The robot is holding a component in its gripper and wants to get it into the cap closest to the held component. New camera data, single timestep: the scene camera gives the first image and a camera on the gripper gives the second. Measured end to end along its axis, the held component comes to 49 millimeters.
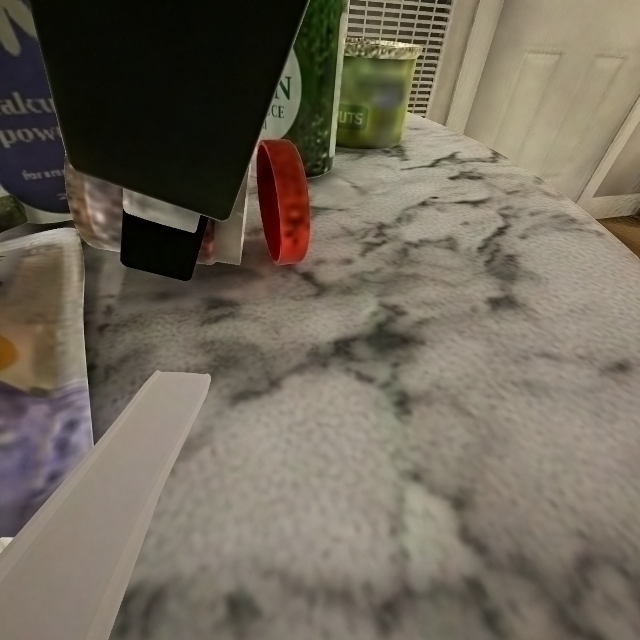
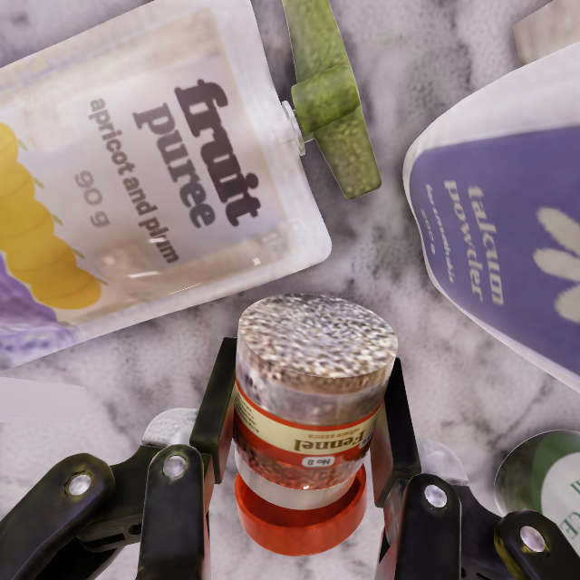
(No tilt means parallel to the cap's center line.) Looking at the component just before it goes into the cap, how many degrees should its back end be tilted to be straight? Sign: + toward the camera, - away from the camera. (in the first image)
+7°

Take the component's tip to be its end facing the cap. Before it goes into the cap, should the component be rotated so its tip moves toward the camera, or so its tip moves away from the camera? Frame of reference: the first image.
It should be rotated so its tip moves away from the camera.

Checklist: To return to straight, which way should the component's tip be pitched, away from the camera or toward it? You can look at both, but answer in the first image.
The tip should be pitched 7° away from the camera.

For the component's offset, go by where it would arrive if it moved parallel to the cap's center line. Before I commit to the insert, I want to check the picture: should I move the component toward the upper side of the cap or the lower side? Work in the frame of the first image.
Move it toward the upper side in the picture.

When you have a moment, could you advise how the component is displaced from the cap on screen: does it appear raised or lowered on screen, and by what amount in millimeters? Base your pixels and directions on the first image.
Lowered, 0.7 mm

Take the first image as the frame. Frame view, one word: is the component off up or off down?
down

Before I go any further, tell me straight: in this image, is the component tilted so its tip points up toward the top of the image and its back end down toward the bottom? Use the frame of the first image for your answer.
No

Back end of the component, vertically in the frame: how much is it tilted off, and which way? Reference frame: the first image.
15°, up
